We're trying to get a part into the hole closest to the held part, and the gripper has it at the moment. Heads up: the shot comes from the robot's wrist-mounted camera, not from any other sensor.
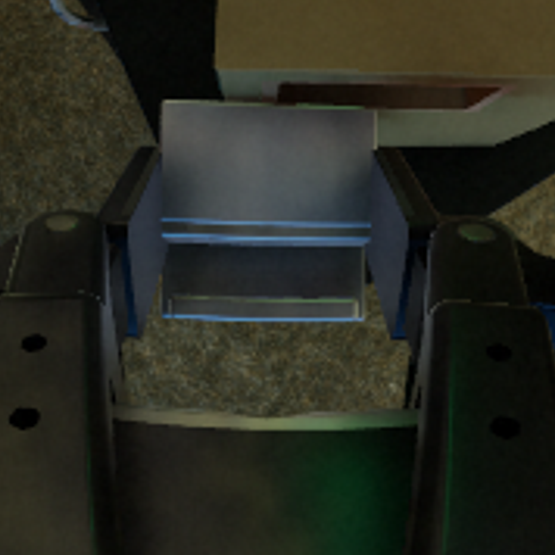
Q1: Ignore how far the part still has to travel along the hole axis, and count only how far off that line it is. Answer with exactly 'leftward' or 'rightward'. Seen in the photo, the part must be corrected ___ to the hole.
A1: rightward
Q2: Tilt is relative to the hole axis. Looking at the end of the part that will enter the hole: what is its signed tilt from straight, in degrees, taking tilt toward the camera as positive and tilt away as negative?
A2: -8°
